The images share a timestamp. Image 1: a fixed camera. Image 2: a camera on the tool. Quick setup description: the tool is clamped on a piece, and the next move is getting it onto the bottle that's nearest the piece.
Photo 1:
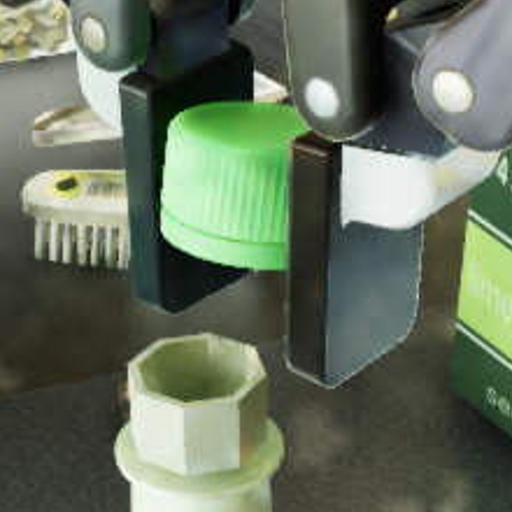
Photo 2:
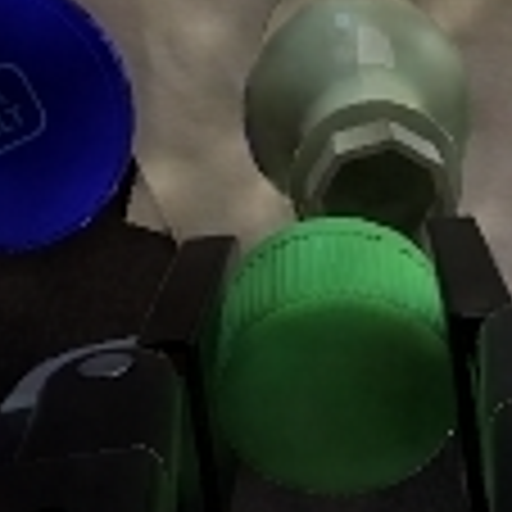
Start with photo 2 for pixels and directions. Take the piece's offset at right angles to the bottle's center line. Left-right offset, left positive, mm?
7.5 mm
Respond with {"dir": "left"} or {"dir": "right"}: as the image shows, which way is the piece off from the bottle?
{"dir": "left"}
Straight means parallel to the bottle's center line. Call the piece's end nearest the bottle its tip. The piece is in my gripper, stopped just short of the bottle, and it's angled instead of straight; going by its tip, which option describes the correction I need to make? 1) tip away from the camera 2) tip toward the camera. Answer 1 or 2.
1
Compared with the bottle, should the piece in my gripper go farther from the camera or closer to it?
It should go closer to the camera.
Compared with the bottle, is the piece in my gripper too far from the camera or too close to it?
It's too far from the camera.
